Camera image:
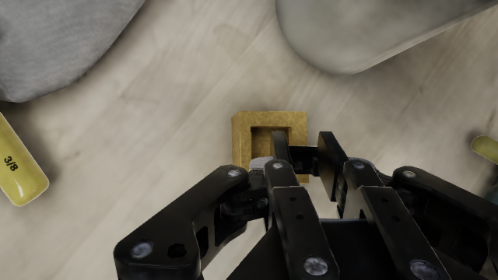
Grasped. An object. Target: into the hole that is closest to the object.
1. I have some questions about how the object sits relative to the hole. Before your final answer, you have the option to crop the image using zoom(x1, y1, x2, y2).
zoom(210, 70, 350, 210)
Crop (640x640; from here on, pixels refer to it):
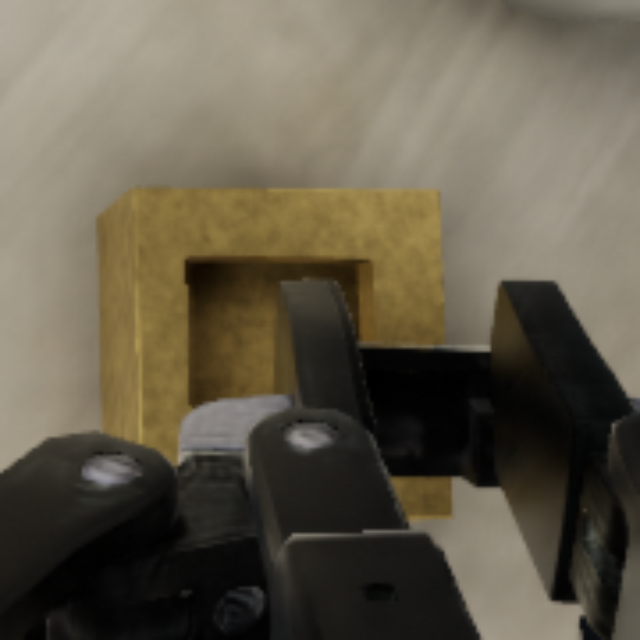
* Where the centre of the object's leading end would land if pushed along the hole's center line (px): (361, 410)
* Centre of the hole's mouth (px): (283, 332)
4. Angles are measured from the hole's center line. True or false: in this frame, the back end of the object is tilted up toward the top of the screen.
False
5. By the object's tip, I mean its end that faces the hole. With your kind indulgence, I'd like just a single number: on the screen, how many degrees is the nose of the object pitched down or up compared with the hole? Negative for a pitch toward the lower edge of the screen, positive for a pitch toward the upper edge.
+10°
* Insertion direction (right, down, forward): [-0.22, 0.07, 0.97]
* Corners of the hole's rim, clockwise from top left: (185, 256), (373, 255), (379, 406), (189, 411)
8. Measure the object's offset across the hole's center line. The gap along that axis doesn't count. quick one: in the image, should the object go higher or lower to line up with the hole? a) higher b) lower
a
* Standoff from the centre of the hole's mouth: 14.0 mm
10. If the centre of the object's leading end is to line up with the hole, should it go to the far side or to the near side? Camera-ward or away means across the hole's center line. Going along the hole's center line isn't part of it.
Near side
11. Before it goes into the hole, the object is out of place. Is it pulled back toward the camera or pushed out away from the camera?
Pushed out
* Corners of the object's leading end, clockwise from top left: (311, 341), (493, 343), (488, 476), (308, 474)
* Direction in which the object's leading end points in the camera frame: [-0.02, -0.12, 0.99]
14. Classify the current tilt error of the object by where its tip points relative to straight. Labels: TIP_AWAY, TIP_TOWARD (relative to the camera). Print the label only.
TIP_AWAY
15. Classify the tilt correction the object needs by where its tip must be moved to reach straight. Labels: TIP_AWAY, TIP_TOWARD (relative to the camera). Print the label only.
TIP_TOWARD
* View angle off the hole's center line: 18°
